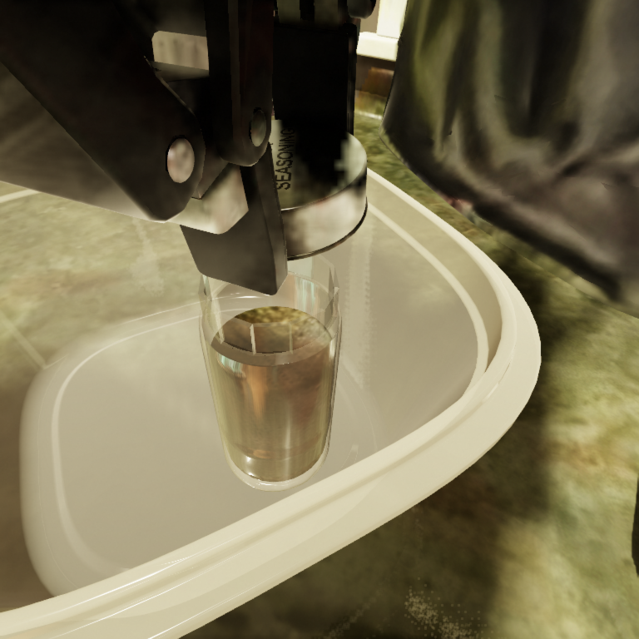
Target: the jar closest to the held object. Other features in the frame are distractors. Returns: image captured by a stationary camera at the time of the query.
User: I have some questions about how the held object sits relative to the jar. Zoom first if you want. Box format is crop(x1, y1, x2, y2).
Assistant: crop(170, 120, 420, 370)
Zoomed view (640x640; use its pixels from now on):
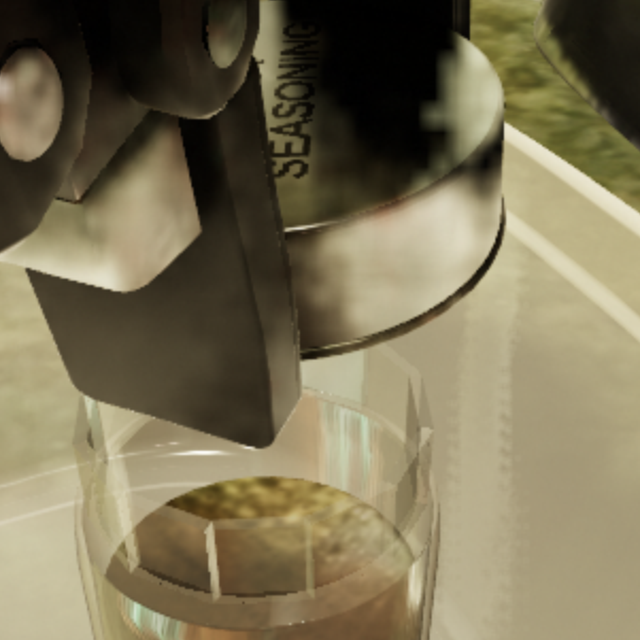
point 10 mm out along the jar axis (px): [251, 323]
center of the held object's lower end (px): [294, 225]
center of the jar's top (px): [255, 404]
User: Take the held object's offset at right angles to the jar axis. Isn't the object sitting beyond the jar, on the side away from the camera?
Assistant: Yes
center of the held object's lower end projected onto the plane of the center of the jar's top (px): [295, 332]
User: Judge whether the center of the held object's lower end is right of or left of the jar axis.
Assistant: right
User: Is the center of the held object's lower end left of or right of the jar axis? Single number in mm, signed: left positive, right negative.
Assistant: -5
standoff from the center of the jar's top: 14 mm
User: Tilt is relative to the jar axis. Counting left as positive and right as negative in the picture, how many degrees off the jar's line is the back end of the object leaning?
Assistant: 6.5°
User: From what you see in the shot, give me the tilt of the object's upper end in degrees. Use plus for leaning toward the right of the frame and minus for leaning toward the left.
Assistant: -6.5°
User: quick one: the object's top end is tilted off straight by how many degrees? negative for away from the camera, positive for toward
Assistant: +7.0°
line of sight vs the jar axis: 52.8°
